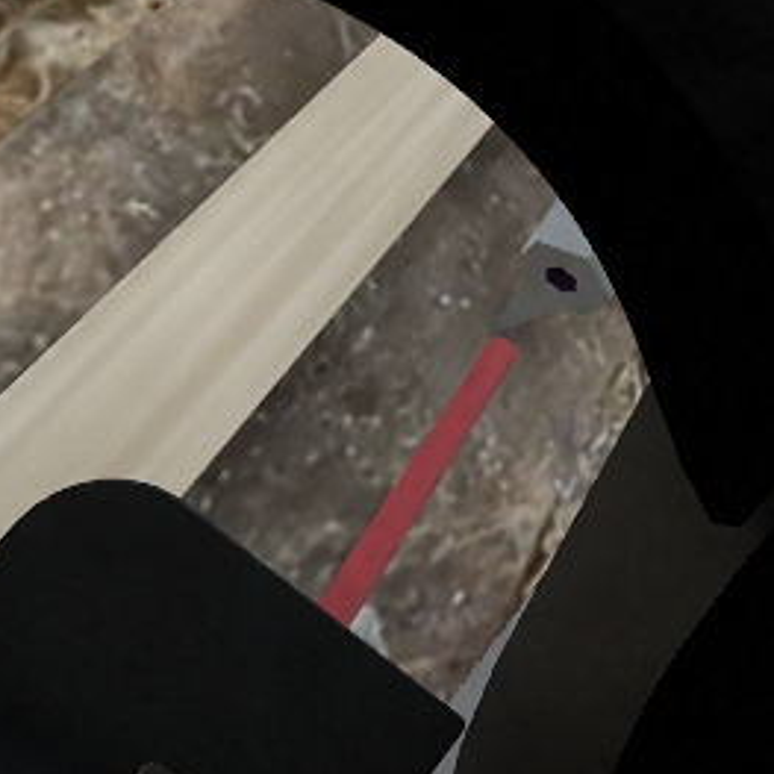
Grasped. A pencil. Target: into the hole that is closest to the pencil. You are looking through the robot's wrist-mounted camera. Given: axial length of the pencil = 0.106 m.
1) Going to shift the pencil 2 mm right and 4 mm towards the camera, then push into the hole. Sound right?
Not yet. That move goes the wrong way. Shift the pencil 2 mm right and 4 mm away from the camera. Then guide it straight in.
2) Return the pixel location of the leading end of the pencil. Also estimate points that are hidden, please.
[504, 347]
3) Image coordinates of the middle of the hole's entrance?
[560, 279]
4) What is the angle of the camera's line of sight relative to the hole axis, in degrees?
55
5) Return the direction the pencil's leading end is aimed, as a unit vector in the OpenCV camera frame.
[0.51, -0.69, 0.51]
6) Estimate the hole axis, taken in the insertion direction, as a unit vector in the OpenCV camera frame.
[0.53, -0.69, 0.50]
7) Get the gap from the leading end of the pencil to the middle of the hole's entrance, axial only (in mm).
22
